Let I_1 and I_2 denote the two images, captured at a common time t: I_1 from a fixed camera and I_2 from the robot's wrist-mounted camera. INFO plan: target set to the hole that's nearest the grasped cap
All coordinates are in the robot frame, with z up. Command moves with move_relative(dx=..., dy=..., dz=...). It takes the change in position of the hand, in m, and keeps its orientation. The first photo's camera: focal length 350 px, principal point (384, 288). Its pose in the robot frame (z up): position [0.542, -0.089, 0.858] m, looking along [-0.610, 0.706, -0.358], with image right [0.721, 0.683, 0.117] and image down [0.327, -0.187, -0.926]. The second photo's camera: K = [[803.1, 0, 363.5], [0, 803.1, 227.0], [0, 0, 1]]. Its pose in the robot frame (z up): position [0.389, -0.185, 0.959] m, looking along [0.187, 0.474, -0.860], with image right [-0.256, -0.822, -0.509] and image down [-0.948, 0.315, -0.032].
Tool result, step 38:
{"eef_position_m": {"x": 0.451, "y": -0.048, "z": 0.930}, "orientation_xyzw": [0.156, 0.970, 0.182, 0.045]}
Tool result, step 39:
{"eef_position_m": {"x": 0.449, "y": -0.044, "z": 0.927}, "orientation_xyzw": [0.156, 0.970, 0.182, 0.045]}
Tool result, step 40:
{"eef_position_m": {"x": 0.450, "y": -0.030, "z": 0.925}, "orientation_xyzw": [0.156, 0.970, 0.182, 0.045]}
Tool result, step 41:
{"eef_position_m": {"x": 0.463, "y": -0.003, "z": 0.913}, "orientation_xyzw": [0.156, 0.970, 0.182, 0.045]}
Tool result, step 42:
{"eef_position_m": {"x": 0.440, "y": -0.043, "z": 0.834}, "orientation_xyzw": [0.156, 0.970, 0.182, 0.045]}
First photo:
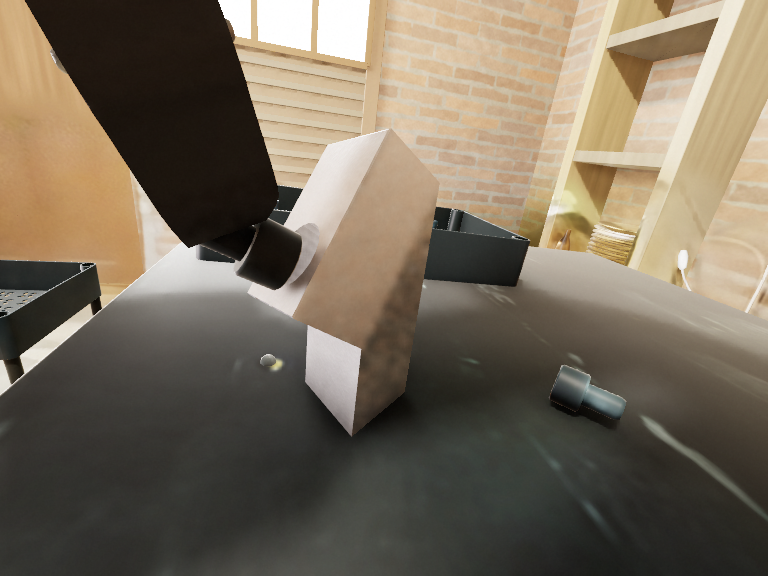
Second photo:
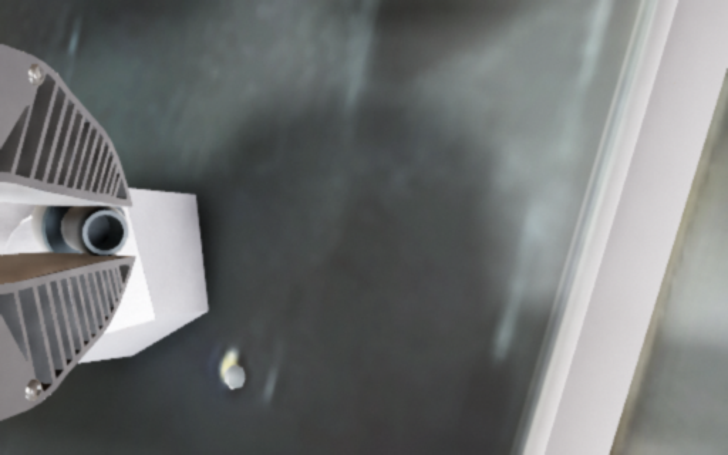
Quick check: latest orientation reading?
[0.156, 0.970, 0.182, 0.045]
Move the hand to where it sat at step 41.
move_relative(dx=0.023, dy=0.040, dz=0.079)
